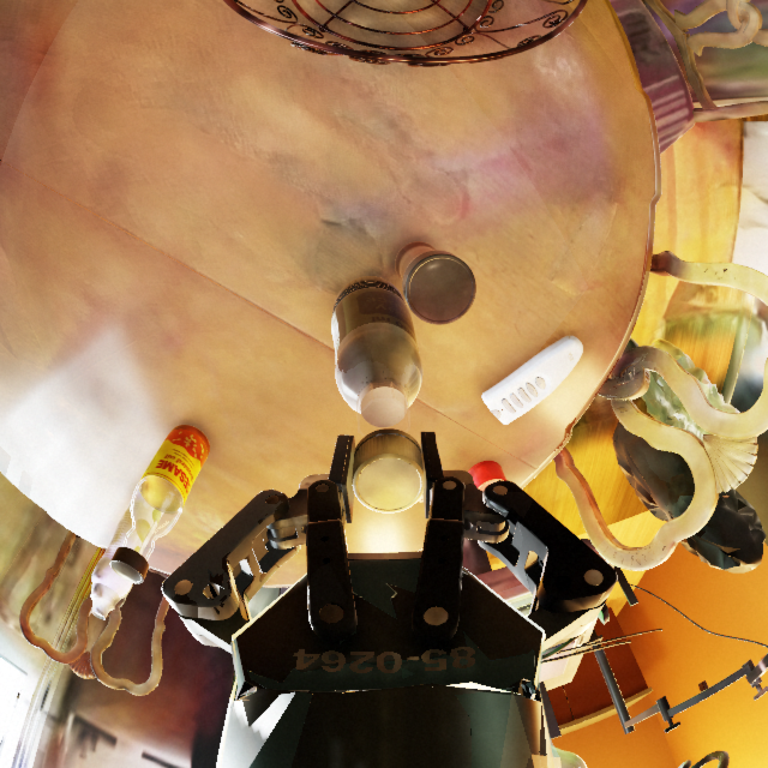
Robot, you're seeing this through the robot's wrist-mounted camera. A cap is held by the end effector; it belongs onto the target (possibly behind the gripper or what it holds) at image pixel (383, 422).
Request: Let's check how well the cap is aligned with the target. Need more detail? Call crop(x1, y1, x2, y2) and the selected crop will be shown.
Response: crop(300, 370, 460, 530)
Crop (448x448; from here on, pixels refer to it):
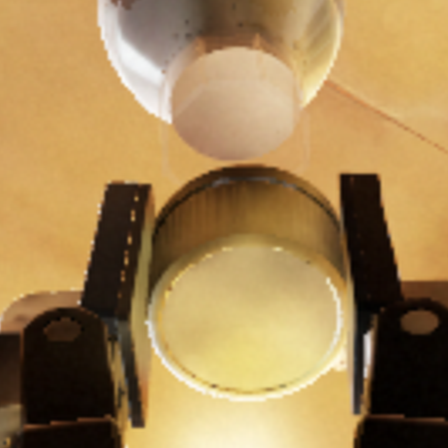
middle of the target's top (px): (235, 146)
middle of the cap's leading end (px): (247, 251)
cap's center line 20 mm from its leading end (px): (249, 321)
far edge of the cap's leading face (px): (256, 330)
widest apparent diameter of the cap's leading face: 195 px
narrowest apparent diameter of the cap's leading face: 166 px
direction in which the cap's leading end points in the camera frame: [-0.01, -0.36, 0.93]
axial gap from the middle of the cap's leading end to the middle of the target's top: 15 mm
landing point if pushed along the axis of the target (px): (240, 198)
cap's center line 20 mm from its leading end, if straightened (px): (257, 332)
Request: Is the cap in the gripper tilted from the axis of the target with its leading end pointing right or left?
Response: right
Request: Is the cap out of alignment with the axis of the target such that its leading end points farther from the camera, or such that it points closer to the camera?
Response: farther
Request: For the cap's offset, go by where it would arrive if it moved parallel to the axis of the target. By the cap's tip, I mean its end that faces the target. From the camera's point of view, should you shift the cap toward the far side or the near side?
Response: The near side
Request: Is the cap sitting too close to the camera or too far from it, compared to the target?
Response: Too far
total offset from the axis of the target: 11 mm
